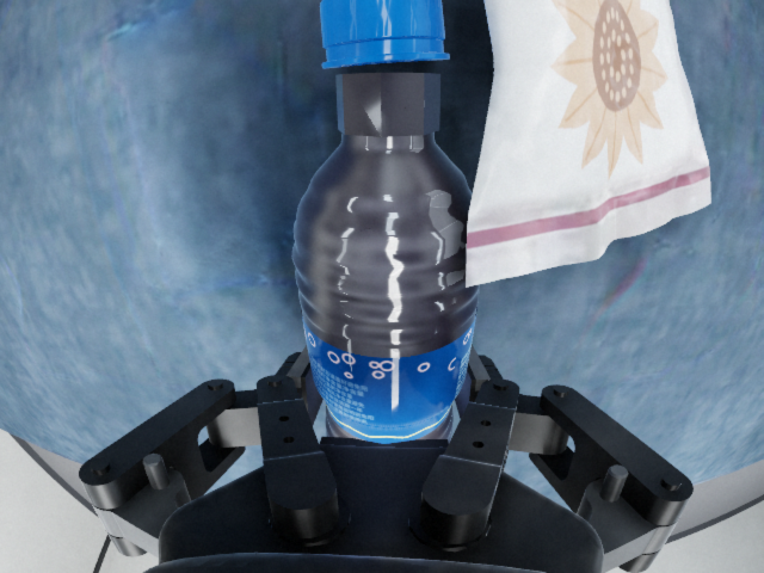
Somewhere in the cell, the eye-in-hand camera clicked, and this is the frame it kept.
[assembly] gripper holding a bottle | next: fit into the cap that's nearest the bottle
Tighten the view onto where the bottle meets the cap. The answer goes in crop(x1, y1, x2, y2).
crop(180, 0, 570, 390)
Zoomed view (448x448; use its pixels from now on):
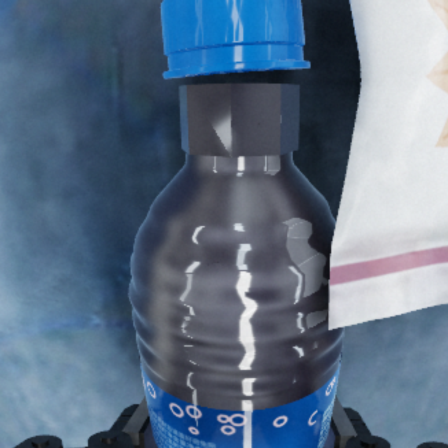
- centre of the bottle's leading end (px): (238, 83)
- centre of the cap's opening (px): (236, 71)
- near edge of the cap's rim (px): (236, 70)
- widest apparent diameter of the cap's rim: 112 px
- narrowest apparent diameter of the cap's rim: 3 px
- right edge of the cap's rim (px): (293, 68)
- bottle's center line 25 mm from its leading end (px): (239, 191)
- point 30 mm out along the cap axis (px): (246, 194)
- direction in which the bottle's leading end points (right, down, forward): [-0.01, -0.85, -0.53]
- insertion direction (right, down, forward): [-0.08, -0.83, -0.55]
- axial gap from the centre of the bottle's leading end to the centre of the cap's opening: 0.0029 m
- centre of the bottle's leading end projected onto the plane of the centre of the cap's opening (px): (237, 70)
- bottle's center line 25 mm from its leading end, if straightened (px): (246, 190)

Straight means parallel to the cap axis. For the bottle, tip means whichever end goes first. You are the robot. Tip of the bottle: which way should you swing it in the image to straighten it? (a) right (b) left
b

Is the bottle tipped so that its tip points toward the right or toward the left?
Its tip points toward the right.

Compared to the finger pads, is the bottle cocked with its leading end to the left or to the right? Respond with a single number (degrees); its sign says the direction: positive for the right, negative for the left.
0
